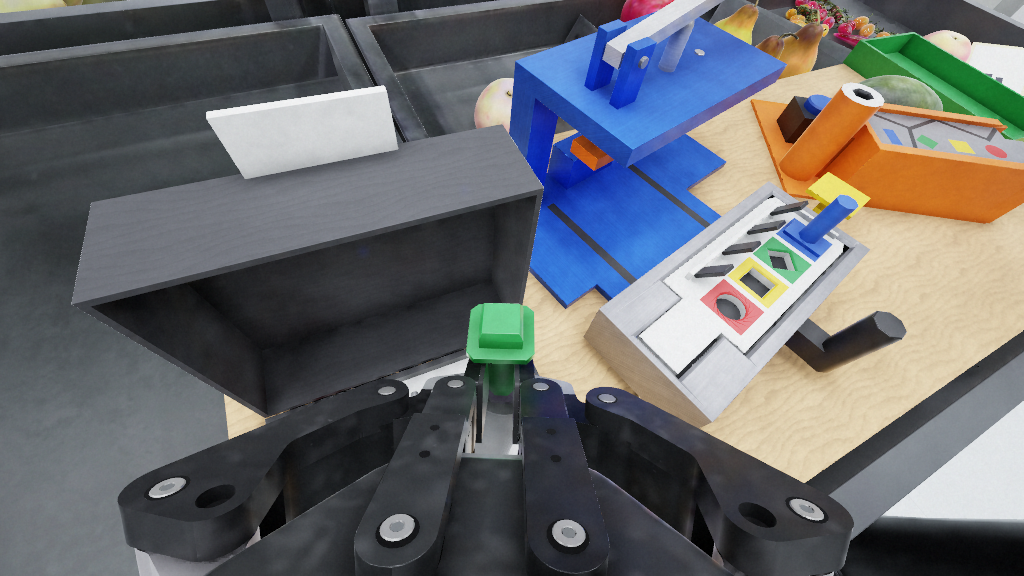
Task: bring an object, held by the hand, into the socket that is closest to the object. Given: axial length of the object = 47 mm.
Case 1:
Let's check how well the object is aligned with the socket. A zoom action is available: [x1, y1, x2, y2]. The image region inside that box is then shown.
[460, 290, 610, 440]
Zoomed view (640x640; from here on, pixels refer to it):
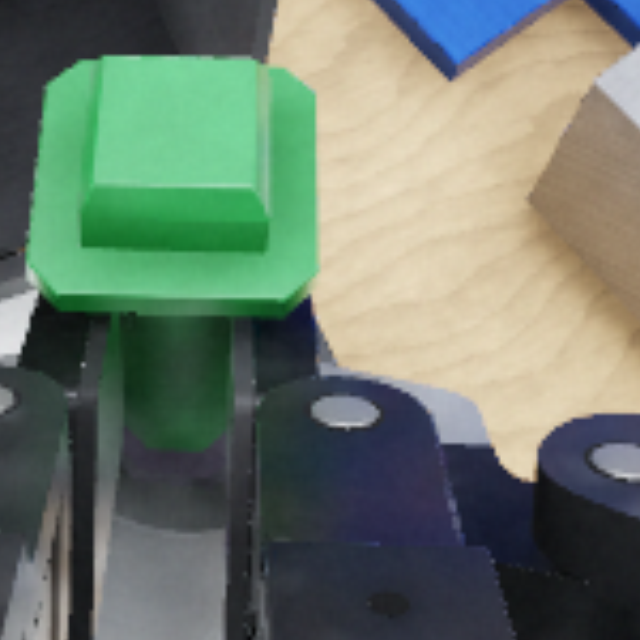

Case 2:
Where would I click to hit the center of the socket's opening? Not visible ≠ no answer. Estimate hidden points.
(176, 403)

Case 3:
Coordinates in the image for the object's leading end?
(178, 390)

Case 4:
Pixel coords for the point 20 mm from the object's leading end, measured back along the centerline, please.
(177, 289)

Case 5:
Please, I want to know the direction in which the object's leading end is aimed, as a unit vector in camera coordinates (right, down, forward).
[-0.02, 0.65, 0.76]

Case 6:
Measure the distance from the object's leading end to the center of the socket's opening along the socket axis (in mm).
2.5 mm

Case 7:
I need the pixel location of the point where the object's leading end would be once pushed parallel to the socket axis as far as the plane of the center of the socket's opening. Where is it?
(174, 405)

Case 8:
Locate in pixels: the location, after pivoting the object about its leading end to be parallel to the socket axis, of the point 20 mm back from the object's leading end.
(218, 266)

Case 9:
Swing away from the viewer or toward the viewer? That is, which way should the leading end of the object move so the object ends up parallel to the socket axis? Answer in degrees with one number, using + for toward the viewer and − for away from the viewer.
11

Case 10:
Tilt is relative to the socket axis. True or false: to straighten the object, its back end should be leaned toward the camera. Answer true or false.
false

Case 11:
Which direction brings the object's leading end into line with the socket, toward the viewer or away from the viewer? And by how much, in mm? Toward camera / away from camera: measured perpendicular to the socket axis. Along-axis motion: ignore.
Away, 0.2 mm
